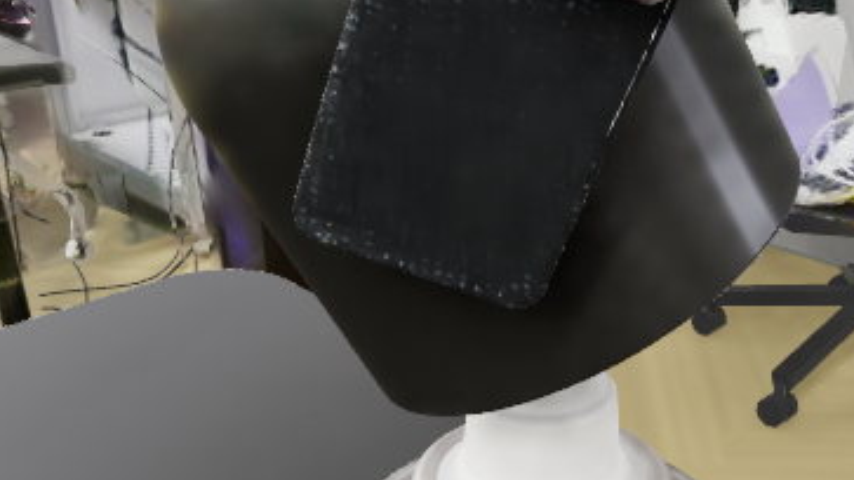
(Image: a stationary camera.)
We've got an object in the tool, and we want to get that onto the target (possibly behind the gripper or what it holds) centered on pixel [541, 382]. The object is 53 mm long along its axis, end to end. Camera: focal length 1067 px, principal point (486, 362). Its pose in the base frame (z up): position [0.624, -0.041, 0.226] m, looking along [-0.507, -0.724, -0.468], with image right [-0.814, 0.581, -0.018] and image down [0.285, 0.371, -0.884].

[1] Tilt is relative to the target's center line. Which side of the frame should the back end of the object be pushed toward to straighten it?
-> Right
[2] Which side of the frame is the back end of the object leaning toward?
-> Left
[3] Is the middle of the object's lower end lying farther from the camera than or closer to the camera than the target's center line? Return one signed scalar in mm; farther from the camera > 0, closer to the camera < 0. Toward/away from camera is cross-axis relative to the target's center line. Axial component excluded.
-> +0.8
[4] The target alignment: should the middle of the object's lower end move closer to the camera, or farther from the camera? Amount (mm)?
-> closer, 0.8 mm
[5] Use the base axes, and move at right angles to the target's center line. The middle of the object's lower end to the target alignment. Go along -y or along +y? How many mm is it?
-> -y, 1.7 mm
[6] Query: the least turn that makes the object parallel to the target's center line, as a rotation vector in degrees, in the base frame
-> [-16, -24, 0]
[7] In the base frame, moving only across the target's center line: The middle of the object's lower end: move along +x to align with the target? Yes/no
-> yes
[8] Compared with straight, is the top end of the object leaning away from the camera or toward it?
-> Toward
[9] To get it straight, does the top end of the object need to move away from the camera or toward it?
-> Away
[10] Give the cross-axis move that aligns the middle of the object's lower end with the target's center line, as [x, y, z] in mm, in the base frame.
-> [3.4, -1.7, 0.0]
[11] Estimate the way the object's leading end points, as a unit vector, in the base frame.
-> [-0.40, 0.26, -0.88]
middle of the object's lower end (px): (576, 260)
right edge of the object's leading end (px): (797, 154)
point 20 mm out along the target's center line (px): (542, 221)
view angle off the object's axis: 67°
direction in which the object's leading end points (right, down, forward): [0.50, 0.76, 0.42]
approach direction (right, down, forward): [0.02, 0.88, 0.47]
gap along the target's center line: 15.2 mm
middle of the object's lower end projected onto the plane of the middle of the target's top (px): (573, 379)
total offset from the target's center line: 3.8 mm
